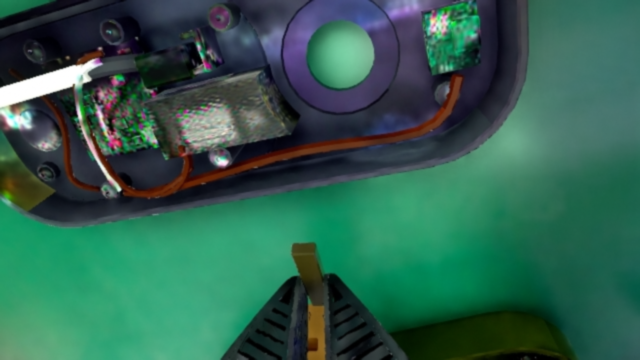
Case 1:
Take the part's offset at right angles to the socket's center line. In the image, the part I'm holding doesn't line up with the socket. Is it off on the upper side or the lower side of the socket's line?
upper
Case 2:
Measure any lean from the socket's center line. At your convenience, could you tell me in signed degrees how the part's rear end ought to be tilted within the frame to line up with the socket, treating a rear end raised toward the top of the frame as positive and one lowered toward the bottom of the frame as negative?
-7°
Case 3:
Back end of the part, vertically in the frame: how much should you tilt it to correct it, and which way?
7°, down
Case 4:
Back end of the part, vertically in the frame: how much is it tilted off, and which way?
7°, up
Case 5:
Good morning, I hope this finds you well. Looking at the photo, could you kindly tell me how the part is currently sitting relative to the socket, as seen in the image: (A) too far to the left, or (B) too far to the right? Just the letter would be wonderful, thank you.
B
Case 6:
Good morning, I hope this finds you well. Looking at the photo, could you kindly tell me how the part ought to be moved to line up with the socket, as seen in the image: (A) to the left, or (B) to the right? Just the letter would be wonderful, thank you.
A
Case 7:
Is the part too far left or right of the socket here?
right
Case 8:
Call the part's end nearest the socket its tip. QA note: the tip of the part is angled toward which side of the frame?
Right
